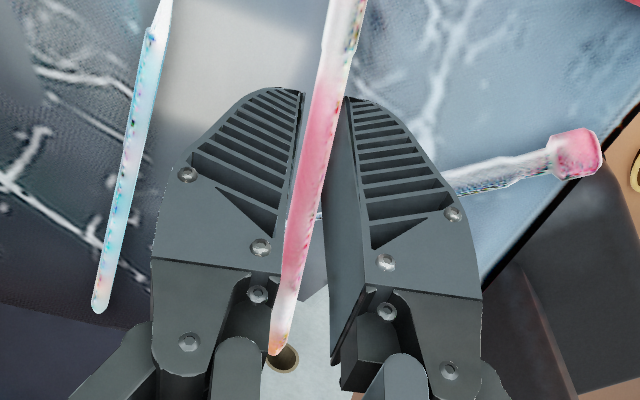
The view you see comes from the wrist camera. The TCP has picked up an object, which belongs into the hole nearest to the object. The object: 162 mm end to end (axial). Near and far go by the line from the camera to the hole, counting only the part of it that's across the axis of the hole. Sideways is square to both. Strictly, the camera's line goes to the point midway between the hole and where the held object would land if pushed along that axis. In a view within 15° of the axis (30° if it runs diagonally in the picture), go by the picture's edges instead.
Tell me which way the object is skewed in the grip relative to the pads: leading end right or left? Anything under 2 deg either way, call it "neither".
neither
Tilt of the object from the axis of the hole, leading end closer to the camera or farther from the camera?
Closer
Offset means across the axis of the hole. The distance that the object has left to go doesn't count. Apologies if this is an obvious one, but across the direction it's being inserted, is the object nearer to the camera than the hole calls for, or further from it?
nearer
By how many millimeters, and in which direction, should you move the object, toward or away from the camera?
3.6 mm away from the camera
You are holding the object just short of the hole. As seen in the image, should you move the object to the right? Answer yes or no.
Yes
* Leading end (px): (272, 350)
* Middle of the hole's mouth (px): (281, 356)
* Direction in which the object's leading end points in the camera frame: [-0.19, 0.85, 0.49]
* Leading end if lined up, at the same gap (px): (286, 348)
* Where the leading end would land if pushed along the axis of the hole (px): (268, 359)
